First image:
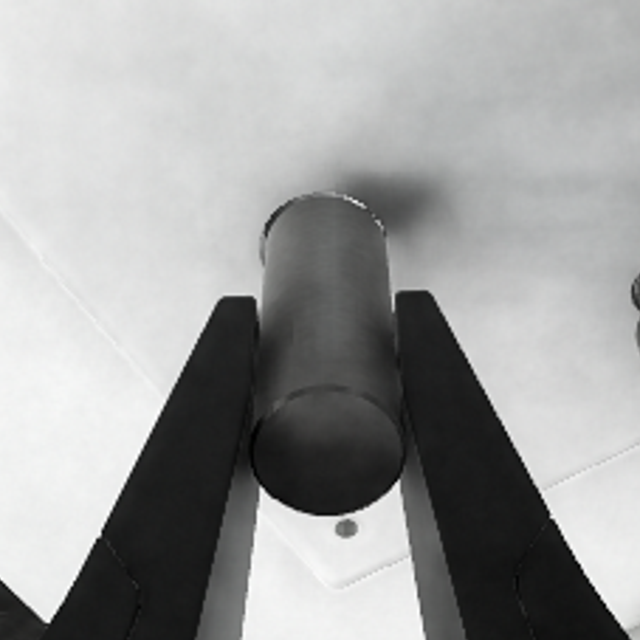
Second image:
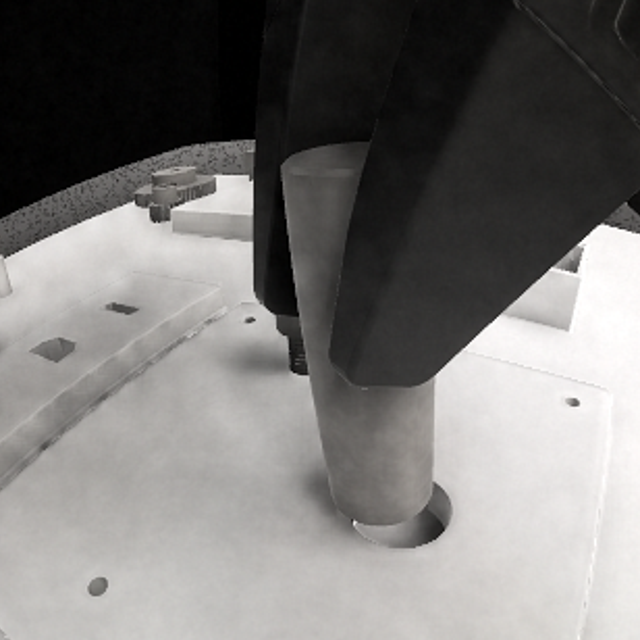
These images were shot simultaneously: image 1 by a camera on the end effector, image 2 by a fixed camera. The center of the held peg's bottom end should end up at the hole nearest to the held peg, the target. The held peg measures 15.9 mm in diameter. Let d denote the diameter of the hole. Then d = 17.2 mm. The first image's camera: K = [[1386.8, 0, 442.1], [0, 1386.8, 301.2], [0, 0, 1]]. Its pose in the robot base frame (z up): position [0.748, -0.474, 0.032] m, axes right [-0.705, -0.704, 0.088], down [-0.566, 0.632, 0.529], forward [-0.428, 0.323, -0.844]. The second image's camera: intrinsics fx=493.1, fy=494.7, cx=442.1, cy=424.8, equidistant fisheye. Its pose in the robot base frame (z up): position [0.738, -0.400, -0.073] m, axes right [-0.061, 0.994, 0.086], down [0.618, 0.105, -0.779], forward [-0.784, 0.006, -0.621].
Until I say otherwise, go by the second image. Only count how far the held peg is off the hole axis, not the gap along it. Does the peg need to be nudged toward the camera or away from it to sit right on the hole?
Away from it
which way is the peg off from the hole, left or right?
left
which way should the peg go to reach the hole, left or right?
right
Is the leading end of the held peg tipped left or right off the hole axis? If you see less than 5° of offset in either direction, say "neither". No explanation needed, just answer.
neither
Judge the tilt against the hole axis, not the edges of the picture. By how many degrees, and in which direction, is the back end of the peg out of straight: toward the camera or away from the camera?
3°, toward the camera
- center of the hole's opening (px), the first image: [323, 248]
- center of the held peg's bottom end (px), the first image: [326, 250]
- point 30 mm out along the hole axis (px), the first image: [327, 373]
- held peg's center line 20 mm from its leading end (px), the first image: [326, 320]
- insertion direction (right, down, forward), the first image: [-0.09, -0.53, 0.84]
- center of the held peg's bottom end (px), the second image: [382, 487]
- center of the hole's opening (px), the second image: [400, 506]
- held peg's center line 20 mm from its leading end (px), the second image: [373, 384]
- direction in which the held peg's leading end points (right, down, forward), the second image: [-0.03, 0.74, 0.67]
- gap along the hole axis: 6.6 mm
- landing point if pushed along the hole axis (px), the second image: [382, 514]
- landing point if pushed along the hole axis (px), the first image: [325, 226]
